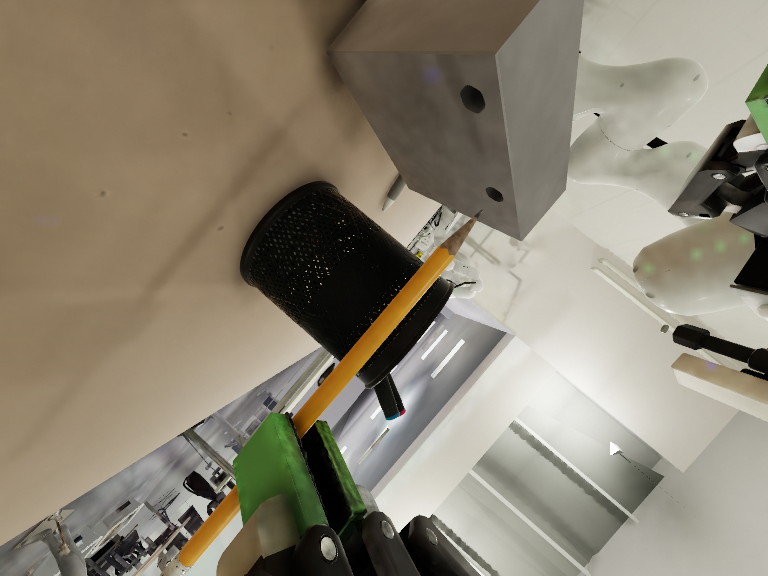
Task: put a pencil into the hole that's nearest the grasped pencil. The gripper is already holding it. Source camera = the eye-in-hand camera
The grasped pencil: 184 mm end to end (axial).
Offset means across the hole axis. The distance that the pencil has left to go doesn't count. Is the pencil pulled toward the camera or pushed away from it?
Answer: pulled
